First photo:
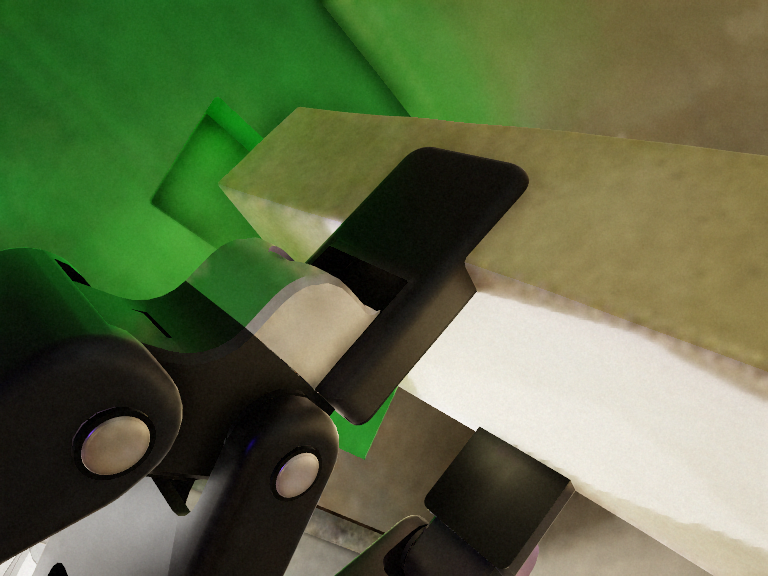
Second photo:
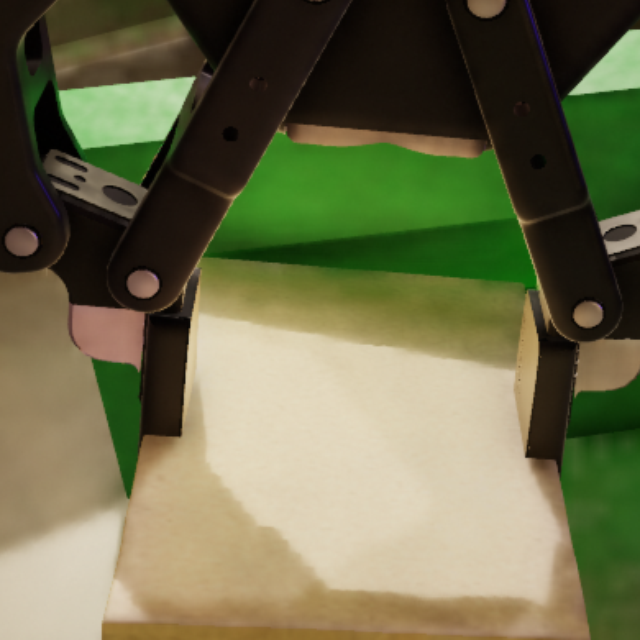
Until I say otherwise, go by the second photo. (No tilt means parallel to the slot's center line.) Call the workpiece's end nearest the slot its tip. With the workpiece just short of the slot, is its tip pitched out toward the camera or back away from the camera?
Back away from the camera

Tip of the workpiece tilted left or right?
Right

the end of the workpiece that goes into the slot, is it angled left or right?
right

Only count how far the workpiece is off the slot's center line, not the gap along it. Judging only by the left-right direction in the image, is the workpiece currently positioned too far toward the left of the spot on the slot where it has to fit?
Yes

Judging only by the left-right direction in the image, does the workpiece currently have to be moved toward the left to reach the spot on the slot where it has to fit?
No

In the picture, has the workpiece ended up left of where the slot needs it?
Yes

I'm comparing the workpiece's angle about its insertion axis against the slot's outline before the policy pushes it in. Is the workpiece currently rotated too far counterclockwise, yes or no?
No.

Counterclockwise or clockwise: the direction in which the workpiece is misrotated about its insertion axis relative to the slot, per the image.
clockwise

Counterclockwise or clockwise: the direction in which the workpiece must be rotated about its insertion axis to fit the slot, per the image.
counterclockwise
